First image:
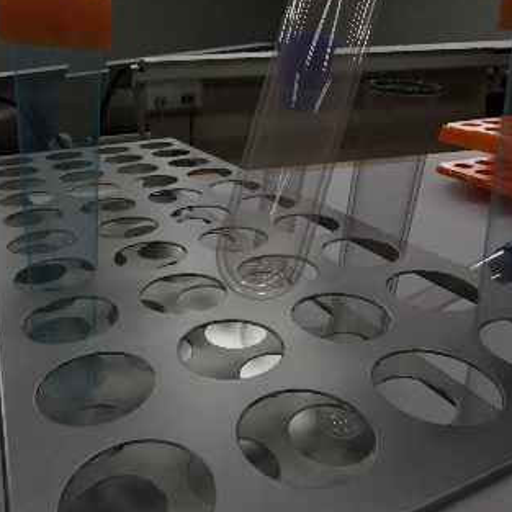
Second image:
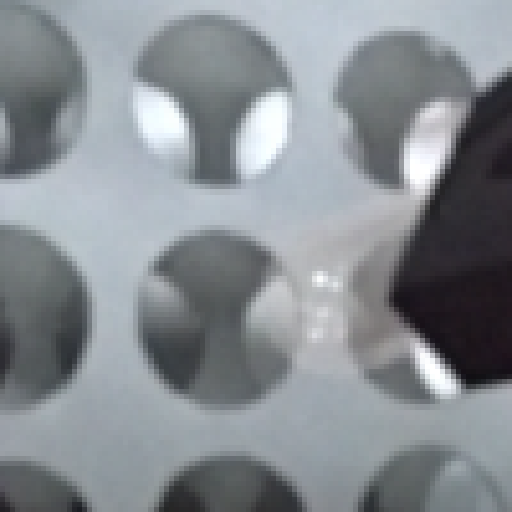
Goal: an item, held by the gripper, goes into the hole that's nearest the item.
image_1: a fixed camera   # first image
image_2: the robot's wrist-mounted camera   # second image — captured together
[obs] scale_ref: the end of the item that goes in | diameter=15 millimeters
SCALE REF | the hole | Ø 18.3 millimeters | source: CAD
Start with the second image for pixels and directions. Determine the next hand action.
Swing the item's back end 7° down in the image and 28° towards the camera, pivoting on its leading end. Shift the item 0.0014 m up in the image and 0.0029 m towards the camera. Then push it straight in.
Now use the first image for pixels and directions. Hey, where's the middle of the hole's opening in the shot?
(230, 346)
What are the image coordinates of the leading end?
(247, 298)
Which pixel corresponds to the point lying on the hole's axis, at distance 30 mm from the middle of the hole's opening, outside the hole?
(225, 179)
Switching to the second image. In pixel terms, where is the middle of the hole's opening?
(220, 320)
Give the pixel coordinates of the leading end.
(282, 320)
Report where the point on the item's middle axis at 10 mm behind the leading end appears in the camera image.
(358, 291)
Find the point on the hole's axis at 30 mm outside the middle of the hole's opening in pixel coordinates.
(340, 292)
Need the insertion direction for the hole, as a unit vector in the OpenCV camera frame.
[-0.53, 0.19, 0.83]
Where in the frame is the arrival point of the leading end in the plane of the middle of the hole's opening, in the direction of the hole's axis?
(248, 328)
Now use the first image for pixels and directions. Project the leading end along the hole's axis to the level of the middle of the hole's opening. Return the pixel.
(248, 344)
